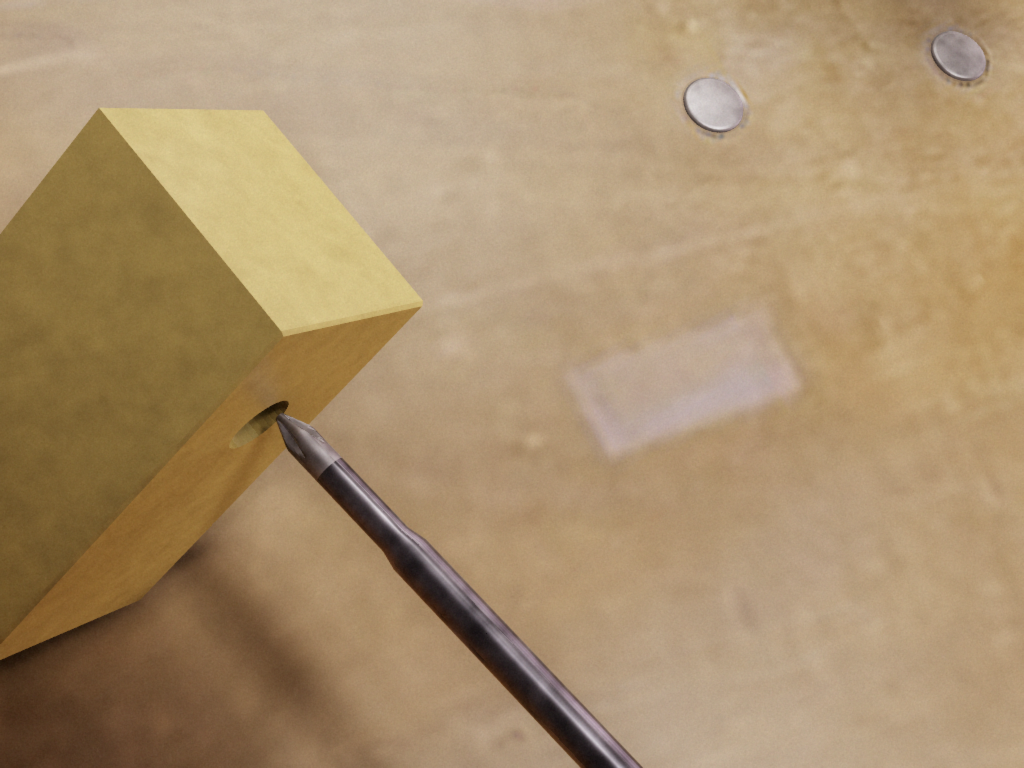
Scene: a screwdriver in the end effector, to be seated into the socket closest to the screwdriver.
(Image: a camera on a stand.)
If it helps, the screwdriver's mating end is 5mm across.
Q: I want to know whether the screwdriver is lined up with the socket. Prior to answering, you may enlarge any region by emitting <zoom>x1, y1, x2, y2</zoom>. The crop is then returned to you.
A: <zoom>170, 330, 460, 620</zoom>
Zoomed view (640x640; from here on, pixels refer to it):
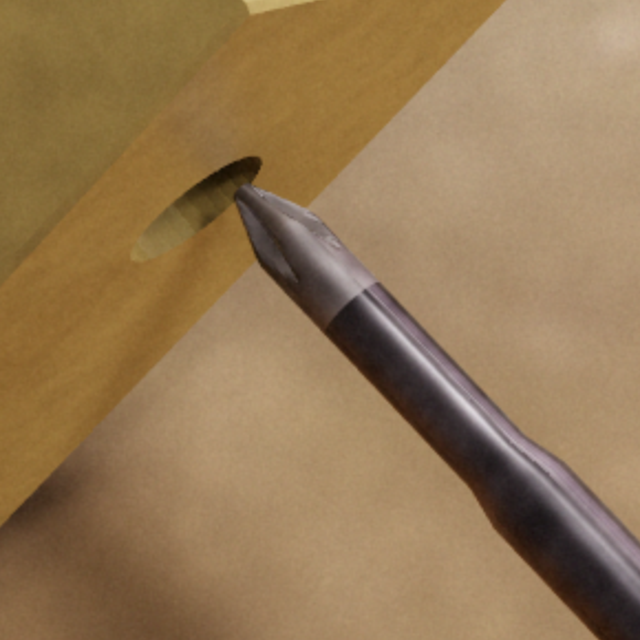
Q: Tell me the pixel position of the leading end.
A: [240, 190]
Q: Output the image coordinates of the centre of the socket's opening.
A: [196, 208]
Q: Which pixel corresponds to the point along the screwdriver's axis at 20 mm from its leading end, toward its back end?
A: [446, 407]
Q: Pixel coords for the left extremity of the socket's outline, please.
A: [132, 259]
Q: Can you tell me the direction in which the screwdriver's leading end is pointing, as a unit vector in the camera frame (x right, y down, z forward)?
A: [-0.69, -0.70, 0.16]
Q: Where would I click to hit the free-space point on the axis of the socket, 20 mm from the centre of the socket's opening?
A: [384, 442]
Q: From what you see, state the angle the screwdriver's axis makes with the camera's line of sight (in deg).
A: 76°
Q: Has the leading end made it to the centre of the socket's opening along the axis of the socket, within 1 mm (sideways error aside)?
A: Yes
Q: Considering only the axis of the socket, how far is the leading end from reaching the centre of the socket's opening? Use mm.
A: 0.8 mm
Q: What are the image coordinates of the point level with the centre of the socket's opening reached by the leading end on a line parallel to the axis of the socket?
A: [233, 181]
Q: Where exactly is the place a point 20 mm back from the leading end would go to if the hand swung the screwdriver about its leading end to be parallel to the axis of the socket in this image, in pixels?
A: [428, 423]
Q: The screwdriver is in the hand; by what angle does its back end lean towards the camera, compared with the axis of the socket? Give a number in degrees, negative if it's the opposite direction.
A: 0
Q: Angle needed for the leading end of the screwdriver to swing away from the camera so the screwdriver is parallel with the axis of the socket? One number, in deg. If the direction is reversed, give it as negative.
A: 0
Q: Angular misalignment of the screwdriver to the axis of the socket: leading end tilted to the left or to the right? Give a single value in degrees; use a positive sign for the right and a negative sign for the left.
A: -4
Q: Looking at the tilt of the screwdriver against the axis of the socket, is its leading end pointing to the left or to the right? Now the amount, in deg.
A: Left, 4°
